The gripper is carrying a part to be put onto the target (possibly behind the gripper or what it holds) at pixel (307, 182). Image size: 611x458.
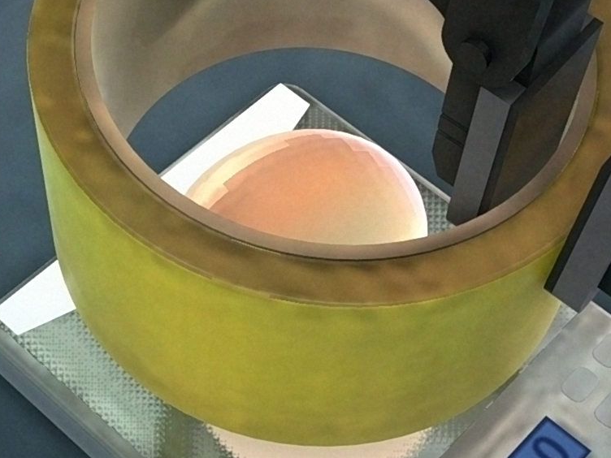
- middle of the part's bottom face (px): (313, 206)
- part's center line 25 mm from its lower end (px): (324, 131)
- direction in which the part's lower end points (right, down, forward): [-0.05, 0.55, 0.83]
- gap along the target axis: 1.0 mm
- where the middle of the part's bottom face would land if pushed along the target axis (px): (313, 209)
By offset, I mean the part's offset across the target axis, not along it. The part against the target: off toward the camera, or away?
toward the camera
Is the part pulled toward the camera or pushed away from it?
pulled
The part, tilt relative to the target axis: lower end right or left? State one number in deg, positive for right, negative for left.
0
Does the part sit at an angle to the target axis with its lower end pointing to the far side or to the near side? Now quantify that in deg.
far side, 1°
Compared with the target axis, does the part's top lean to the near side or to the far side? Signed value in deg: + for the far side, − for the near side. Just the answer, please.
-1
